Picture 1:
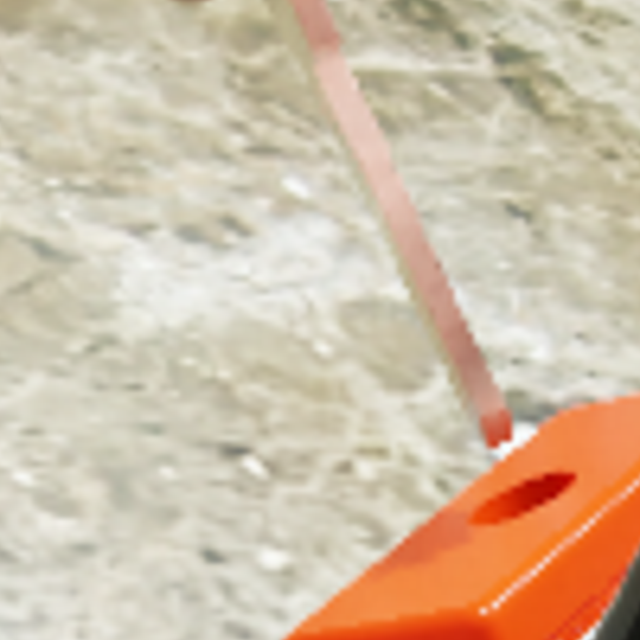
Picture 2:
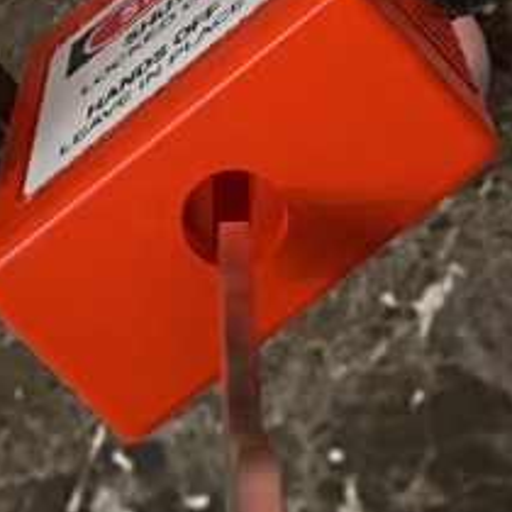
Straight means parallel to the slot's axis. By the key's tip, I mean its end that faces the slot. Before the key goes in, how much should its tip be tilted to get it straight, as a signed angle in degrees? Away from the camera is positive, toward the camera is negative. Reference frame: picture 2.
+2°
